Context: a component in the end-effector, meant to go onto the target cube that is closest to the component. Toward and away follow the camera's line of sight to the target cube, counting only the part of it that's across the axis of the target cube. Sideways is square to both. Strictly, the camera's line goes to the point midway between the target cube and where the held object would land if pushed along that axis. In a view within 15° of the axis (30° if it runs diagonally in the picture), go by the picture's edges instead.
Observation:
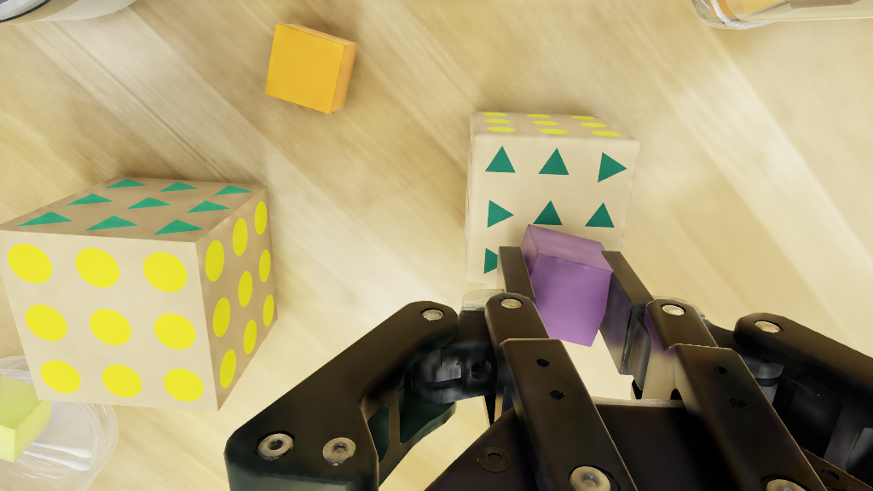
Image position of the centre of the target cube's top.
(548, 216)
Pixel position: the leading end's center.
(552, 266)
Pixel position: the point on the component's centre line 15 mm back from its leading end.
(559, 286)
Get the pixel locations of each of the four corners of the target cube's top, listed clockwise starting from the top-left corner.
(474, 134), (642, 140), (615, 290), (465, 283)
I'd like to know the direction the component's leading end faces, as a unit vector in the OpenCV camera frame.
[0.05, -0.37, 0.93]
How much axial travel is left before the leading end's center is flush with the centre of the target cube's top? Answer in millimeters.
7.2 mm
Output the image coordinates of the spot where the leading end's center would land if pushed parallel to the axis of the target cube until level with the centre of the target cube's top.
(548, 258)
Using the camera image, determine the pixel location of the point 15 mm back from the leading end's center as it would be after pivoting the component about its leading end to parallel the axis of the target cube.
(560, 286)
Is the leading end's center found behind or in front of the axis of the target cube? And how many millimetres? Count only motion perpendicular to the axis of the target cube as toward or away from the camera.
14.5 mm behind
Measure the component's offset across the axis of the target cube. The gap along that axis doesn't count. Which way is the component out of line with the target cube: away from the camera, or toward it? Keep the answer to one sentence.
It is out of line away from the camera.
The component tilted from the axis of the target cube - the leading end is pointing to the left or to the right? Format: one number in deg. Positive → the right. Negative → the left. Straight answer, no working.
0
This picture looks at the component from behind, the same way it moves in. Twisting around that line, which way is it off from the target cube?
Clockwise.
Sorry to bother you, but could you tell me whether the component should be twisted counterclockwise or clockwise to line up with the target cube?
Counterclockwise
